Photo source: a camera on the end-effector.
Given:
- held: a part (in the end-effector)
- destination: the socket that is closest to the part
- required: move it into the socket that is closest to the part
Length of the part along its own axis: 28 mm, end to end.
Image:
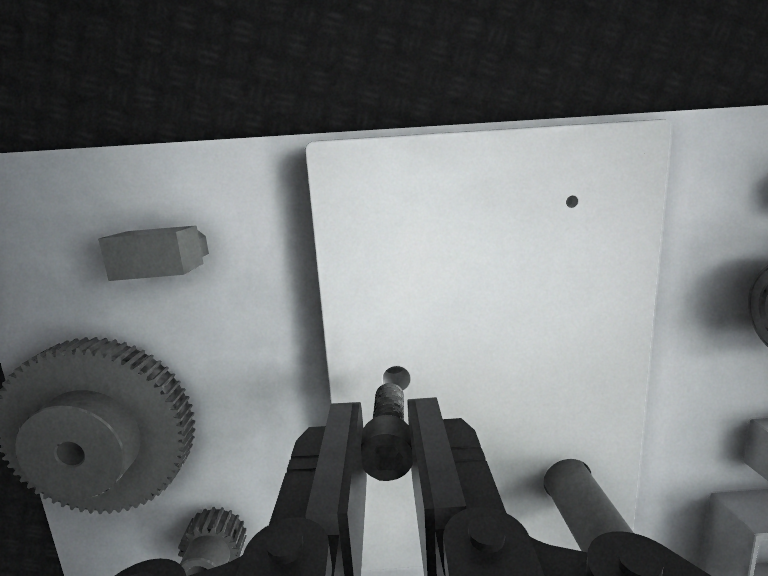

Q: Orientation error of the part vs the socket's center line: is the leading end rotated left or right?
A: right
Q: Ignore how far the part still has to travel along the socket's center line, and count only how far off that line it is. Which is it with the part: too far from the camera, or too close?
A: Too close to the camera, 4.5 mm.
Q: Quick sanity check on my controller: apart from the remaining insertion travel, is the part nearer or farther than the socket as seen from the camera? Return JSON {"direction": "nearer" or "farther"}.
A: {"direction": "nearer"}
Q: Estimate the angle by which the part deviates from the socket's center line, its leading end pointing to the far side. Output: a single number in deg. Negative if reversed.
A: -1
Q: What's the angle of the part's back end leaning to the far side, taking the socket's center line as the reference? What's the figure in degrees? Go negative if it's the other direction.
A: 1
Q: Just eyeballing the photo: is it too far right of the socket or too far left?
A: It's too far left.
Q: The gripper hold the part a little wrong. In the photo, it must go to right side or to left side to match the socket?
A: Right side
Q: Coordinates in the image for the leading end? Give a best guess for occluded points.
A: [389, 395]
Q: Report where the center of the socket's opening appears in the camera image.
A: [396, 379]
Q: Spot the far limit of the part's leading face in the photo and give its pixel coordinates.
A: [391, 407]
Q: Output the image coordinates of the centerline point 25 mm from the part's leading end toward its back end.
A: [386, 450]
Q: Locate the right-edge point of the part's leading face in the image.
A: [403, 394]
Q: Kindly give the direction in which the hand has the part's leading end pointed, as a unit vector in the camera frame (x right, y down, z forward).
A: [0.04, -0.27, 0.96]
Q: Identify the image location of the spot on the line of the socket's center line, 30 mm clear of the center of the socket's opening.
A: [403, 431]
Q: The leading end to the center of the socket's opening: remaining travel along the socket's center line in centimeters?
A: 1.85 cm
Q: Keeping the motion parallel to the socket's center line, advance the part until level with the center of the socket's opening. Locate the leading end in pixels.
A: [386, 367]
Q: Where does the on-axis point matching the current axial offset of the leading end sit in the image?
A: [400, 408]
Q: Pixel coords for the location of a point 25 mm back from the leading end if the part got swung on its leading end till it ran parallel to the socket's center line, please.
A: [394, 448]
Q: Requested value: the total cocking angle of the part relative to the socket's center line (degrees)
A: 4°
